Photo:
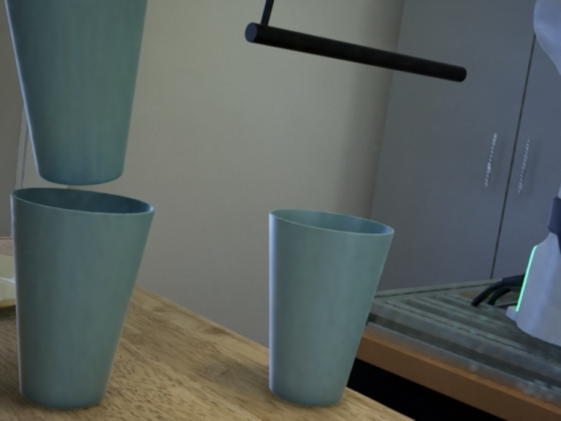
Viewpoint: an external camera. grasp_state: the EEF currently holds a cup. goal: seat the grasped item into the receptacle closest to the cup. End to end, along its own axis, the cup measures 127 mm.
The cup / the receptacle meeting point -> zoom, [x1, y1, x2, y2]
[0, 0, 350, 350]
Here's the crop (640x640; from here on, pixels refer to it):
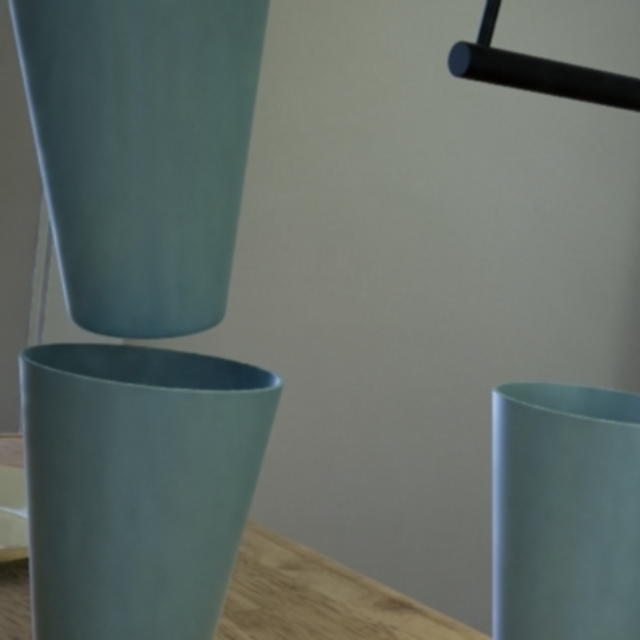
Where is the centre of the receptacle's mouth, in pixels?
[154, 365]
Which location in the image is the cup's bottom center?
[148, 319]
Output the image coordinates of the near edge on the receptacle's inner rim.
[152, 386]
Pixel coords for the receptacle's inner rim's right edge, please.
[279, 379]
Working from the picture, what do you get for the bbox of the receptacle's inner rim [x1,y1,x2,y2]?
[25, 343, 279, 390]
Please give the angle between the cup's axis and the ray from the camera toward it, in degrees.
74.2°
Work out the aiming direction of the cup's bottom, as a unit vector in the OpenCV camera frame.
[-0.05, 0.95, 0.31]
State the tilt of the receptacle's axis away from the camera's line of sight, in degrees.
81.2°
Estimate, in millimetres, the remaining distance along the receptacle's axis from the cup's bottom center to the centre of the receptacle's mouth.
13 mm
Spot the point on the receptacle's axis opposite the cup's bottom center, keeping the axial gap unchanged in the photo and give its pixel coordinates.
[158, 326]
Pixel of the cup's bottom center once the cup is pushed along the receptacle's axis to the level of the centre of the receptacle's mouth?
[143, 357]
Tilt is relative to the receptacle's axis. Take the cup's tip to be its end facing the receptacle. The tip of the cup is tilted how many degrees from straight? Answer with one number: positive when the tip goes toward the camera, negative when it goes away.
-8.8°
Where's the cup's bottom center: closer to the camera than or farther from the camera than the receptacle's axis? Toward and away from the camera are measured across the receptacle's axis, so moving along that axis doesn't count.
Farther
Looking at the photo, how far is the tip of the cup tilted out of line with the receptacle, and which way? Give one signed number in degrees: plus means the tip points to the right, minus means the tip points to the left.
7.0°
